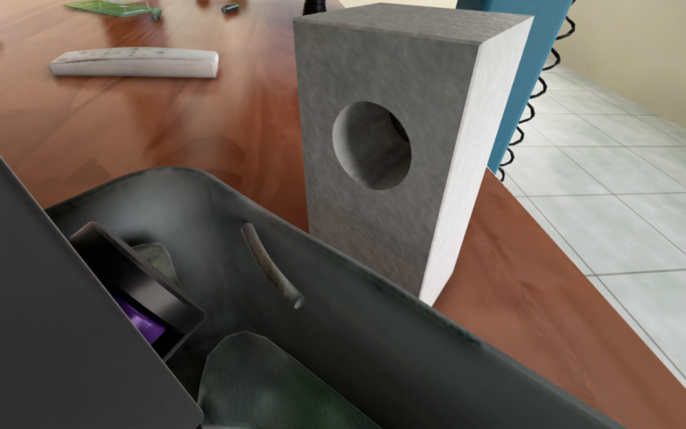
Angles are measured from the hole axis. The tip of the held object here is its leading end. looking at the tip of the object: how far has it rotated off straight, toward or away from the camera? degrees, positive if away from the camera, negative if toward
-13°
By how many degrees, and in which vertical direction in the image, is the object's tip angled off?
11° up
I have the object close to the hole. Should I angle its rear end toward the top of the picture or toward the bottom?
Top
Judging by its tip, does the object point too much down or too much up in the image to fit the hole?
up
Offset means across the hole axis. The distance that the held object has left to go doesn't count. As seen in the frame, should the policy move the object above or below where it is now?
Below
